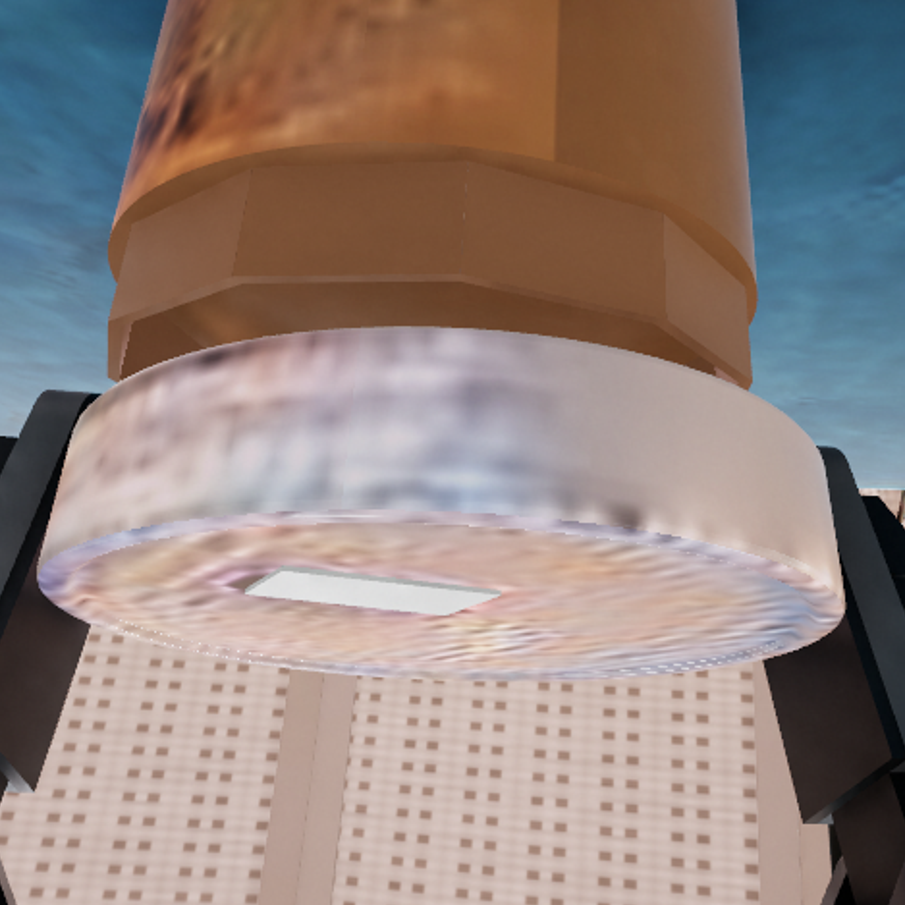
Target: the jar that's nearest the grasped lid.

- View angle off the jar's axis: 74 degrees
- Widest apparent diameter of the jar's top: 642 px
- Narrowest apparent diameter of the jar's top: 200 px
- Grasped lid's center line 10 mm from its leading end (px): [445, 583]
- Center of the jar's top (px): [428, 405]
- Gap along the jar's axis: 10.9 mm

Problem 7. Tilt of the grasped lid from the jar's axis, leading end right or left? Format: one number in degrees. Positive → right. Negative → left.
-1
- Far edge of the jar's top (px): [427, 472]
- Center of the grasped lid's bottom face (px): [449, 497]

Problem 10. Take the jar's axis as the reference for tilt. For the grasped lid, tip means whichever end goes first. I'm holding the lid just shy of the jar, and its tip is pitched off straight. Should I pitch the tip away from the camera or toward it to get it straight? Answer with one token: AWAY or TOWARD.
TOWARD

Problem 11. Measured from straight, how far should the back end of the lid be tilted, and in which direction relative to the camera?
8°, away from the camera

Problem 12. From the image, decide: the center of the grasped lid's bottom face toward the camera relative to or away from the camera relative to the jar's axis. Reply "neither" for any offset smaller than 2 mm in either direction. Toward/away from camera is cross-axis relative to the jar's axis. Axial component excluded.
neither
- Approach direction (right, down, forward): [0.05, -0.91, 0.40]
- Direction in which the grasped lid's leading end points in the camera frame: [0.03, -0.86, 0.52]
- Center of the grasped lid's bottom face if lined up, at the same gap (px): [421, 494]
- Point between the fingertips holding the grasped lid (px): [450, 428]
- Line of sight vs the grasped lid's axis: 72 degrees
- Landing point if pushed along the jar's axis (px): [455, 408]
